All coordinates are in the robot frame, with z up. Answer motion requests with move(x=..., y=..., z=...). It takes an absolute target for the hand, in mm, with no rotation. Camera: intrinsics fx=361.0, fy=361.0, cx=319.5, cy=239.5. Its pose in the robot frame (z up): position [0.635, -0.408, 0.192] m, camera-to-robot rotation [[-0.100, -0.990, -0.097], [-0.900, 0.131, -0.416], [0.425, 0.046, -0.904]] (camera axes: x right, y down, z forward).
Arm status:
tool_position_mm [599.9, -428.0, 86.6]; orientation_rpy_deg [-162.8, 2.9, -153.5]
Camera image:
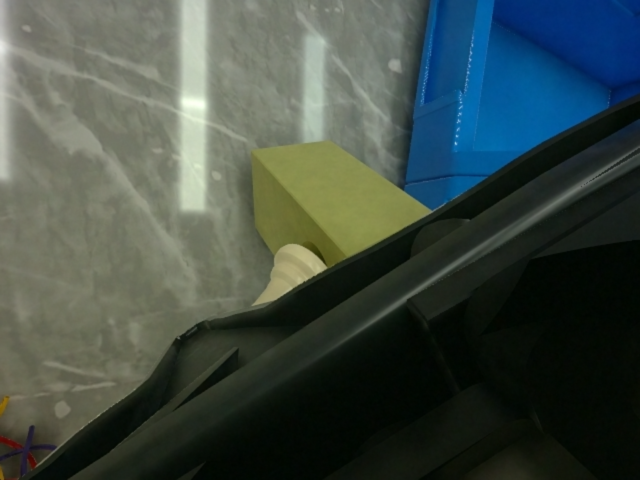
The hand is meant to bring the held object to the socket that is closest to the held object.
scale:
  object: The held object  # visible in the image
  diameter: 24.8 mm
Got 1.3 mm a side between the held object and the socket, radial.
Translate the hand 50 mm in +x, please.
move(x=649.9, y=-428.0, z=86.6)
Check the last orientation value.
[-162.8, 2.9, -153.5]
